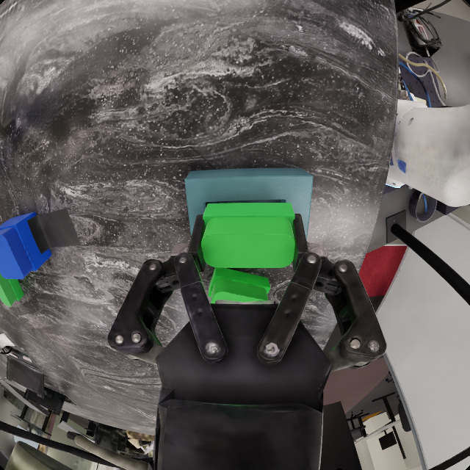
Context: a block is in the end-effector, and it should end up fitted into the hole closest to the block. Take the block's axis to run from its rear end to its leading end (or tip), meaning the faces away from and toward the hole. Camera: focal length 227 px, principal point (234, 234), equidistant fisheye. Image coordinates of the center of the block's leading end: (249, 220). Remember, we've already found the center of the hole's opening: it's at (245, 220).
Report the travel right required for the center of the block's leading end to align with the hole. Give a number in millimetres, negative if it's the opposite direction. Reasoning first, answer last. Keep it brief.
Leading end at (249, 220), hole at (245, 220)
Gap along the axis ≈ 10.9 mm
Pushed straight in, it lands at (248, 215)
Its miss has a component of 3.9 px right
Scale that way ≈ 1.22 px/mm
Offset = 3.9 / 1.22 = 3.2 mm
So: -3.2
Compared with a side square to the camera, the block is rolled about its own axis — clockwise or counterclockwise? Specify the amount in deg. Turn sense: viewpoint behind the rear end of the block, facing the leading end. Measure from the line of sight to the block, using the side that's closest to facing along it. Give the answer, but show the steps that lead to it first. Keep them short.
Across its leading end, its midline runs from (209, 221) to (290, 220)
Square to the camera, that would run from (209, 219) to (289, 222)
So it's rolled about 3° counterclockwise
So: Counterclockwise, 3 deg
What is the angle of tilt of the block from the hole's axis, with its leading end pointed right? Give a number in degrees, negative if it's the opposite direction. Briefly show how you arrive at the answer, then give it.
Leading end at (249, 220)
30 mm back along its center line: (248, 244)
If it were straight, that would be at (253, 238)
The difference has a component of 6.5 px left
At about 1.51 px/mm, that's 6.5 / 1.51 = 4.3 mm
Its rear end leans asin(4.3 / 30) = 8° that way, so its leading end points right
So: 8
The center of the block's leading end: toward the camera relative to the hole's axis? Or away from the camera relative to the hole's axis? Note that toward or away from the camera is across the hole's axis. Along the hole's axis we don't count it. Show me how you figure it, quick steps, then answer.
Leading end at (249, 220), hole at (245, 220)
Gap along the axis ≈ 10.9 mm
Pushed straight in, it lands at (248, 215)
Its miss has a component of 4.5 px toward the camera
Scale that way ≈ 1.12 px/mm
Offset = 4.5 / 1.12 = 4.0 mm
So: Toward
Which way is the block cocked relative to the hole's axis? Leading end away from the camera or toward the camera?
Toward
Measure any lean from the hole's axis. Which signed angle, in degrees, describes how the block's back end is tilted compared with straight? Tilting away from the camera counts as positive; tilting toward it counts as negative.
+6°
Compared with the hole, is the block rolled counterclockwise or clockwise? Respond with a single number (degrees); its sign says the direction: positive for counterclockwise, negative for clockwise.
1
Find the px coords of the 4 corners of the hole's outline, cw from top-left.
(203, 202), (286, 199), (283, 237), (206, 241)
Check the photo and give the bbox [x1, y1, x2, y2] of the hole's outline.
[203, 199, 286, 241]
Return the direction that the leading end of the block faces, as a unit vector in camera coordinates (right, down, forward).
[0.08, -0.57, 0.82]
